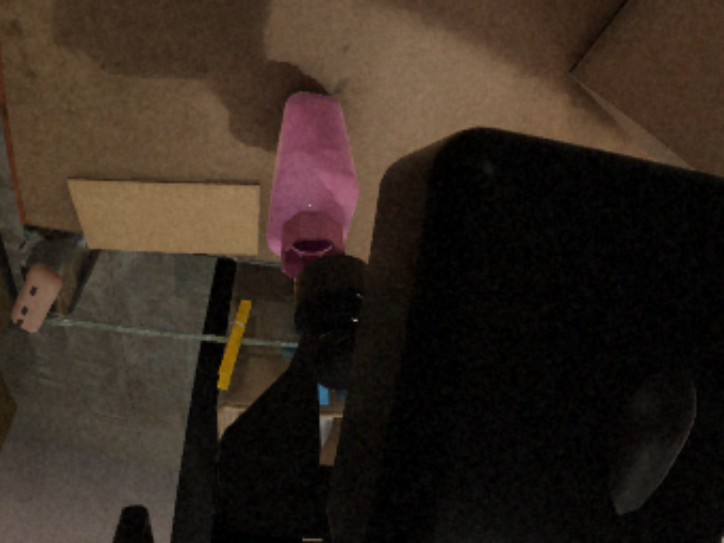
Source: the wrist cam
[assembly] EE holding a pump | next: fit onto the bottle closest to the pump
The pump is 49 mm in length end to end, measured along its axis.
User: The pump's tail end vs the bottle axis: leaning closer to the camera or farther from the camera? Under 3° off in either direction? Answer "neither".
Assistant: Closer

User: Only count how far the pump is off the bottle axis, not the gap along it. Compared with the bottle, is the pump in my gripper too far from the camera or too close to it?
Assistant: It's too far from the camera.

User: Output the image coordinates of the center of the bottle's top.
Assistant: [312, 262]

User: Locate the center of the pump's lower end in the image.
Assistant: [335, 288]

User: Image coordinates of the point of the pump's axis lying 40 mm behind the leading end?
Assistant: [342, 355]

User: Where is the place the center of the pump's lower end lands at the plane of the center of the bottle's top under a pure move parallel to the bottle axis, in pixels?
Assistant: [334, 266]

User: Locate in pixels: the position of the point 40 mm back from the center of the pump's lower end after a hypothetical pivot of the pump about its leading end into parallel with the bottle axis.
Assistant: [342, 364]
